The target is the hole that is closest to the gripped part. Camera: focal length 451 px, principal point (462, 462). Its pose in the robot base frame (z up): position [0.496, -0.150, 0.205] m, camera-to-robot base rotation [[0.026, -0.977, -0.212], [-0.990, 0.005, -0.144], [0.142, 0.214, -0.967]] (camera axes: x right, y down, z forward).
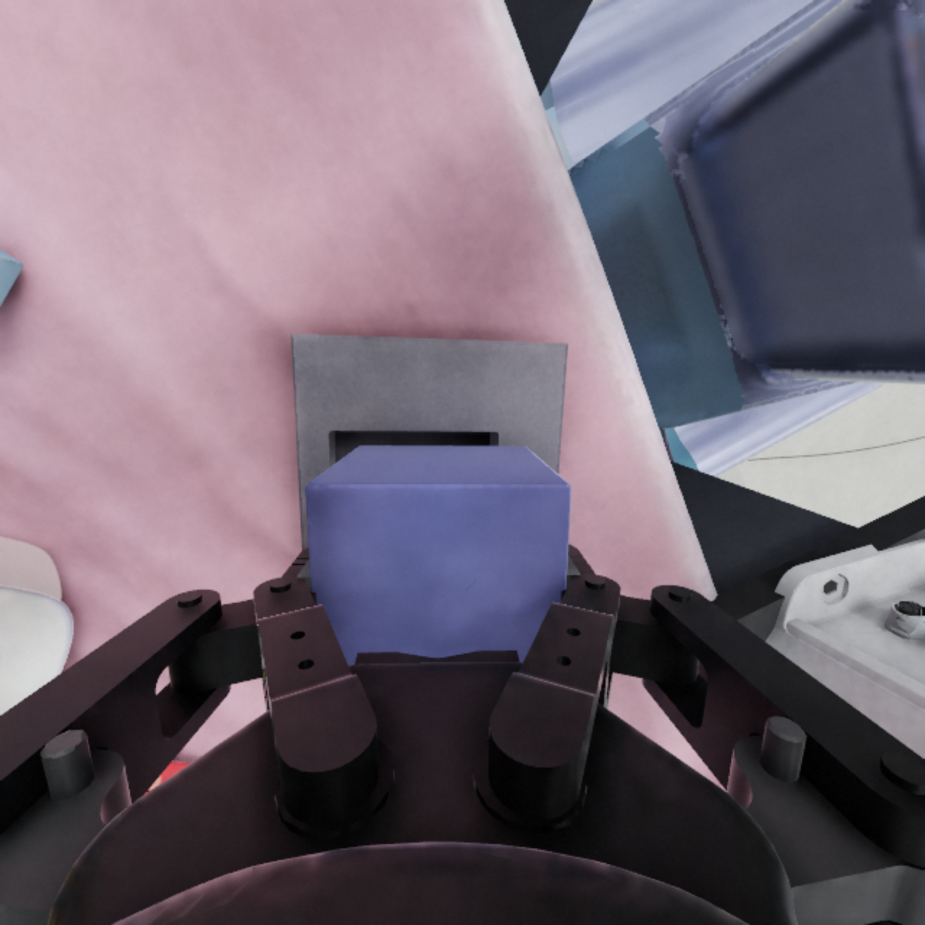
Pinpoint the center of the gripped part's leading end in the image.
(443, 531)
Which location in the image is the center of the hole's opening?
(415, 517)
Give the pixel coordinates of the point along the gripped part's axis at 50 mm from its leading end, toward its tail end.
(440, 586)
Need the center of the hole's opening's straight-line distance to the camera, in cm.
19.1 cm
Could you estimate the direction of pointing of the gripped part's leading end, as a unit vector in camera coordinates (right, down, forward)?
[-0.03, -0.18, 0.98]
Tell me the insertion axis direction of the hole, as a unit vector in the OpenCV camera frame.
[-0.14, -0.21, 0.97]
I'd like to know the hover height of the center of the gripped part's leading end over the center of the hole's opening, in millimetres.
6.3 mm
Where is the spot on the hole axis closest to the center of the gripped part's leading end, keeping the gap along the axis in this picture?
(416, 522)
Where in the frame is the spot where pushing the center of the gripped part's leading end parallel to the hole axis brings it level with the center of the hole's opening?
(441, 526)
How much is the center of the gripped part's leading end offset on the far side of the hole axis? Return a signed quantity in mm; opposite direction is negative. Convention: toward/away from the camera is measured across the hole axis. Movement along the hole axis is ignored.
6.3
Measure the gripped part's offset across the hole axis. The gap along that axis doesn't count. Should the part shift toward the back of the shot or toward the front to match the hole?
Toward the front
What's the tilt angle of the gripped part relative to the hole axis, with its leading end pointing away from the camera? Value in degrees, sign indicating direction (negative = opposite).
3
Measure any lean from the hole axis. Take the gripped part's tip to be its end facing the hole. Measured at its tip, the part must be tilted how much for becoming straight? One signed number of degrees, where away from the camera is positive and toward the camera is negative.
-3°
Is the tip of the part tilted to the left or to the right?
The tip is tilted to the right.
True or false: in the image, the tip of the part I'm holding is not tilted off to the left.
True
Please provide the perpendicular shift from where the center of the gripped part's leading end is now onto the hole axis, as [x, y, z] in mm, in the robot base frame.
[4.3, 10.9, 0.0]
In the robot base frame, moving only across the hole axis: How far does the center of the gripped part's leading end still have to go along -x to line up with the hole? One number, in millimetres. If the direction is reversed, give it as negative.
-4.3
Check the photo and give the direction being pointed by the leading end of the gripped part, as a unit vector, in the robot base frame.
[-0.03, -0.11, -0.99]
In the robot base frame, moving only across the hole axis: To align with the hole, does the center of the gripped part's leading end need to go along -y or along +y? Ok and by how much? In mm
+y, 10.9 mm
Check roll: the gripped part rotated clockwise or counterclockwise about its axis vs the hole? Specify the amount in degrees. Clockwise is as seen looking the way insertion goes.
Counterclockwise, 1°
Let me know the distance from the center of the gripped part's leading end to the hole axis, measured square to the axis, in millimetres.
11.7 mm
